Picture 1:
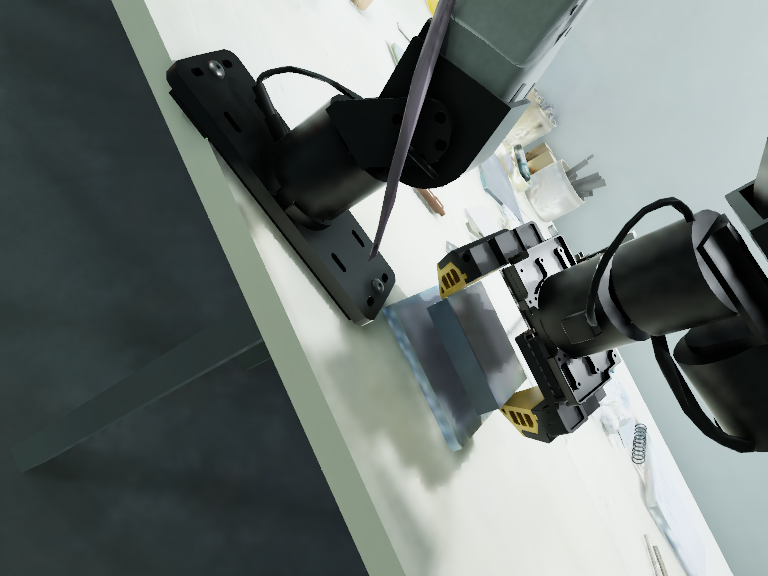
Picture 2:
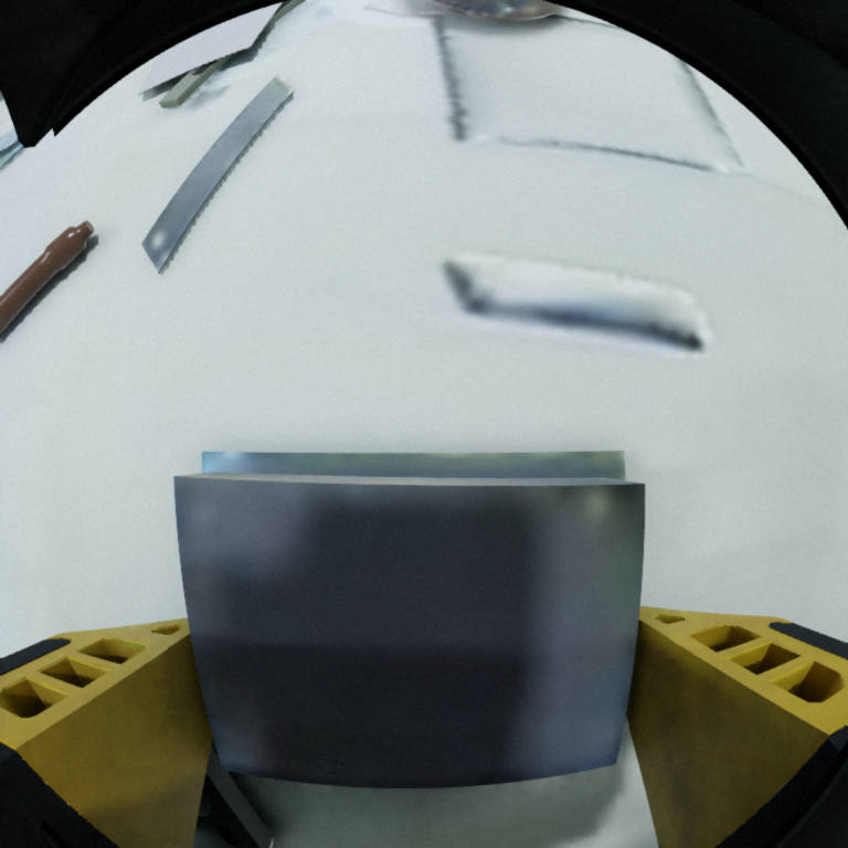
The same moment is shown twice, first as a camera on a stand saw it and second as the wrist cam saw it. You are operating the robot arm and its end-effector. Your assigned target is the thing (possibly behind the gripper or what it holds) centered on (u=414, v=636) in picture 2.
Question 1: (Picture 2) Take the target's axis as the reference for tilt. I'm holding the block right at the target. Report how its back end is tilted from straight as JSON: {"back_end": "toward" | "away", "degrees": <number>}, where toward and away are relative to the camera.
{"back_end": "away", "degrees": 4}
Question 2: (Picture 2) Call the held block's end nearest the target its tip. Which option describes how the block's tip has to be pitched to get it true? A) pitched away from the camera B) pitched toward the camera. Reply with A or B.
A
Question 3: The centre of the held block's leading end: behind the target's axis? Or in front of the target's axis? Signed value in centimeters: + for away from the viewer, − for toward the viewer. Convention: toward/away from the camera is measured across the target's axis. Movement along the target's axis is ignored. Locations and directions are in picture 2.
-0.9
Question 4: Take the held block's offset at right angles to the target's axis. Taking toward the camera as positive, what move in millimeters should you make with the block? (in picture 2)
-9 mm
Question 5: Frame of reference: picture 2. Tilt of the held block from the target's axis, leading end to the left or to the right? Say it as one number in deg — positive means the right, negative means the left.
-1
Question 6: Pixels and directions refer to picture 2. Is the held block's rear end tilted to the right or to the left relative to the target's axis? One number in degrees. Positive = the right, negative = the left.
1
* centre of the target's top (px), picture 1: (450, 357)
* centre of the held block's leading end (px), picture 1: (469, 348)
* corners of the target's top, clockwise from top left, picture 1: (390, 303), (441, 282), (501, 403), (461, 449)
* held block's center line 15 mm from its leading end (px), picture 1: (484, 341)
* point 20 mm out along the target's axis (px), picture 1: (471, 348)
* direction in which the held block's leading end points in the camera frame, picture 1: [-0.74, 0.39, 0.55]
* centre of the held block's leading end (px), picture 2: (413, 621)
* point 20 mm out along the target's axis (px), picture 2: (414, 666)
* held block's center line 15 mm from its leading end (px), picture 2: (413, 649)
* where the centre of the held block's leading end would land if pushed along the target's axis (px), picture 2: (414, 604)
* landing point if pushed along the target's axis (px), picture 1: (454, 354)
